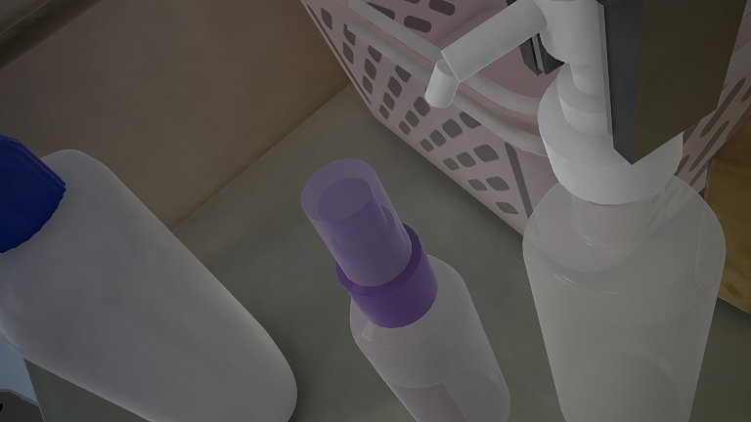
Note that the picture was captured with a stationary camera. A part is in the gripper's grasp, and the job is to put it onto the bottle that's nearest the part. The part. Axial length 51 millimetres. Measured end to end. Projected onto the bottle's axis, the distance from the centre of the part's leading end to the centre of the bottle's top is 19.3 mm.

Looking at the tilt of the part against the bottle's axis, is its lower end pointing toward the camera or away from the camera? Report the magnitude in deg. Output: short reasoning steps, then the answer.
If it were straight, the part would be seen about 42° from end-on
It's seen about 32° from end-on
Its top leans 42 - 32 = 10° toward the camera, so its lower end points away from the camera
So: away, 10°
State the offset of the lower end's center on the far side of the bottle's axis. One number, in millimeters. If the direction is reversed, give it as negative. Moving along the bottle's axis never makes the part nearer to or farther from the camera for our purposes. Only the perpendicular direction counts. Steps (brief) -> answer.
Lower end at (614, 151), bottle at (617, 210)
Gap along the axis ≈ 19.3 mm
Pushed straight on, it lands at (615, 207)
Its miss has a component of 2.3 px away from the camera
Scale that way ≈ 3.5 px/mm
Offset = 2.3 / 3.5 = 0.7 mm
So: 0.7
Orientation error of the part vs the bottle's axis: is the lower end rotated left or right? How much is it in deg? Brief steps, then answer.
Lower end at (614, 151)
30 mm back along its center line: (591, 58)
If it were straight, that would be at (611, 30)
The difference has a component of 20.1 px left
At about 6.52 px/mm, that's 20.1 / 6.52 = 3.1 mm
Its top leans asin(3.1 / 30) = 6° that way, so its lower end points right
So: right, 6°
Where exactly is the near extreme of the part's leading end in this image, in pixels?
(617, 206)
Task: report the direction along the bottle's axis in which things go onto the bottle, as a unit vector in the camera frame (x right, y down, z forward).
[0.32, 0.60, 0.74]
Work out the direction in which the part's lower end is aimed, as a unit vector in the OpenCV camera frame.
[0.45, 0.43, 0.79]
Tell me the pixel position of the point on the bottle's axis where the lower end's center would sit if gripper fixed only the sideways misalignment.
(615, 153)
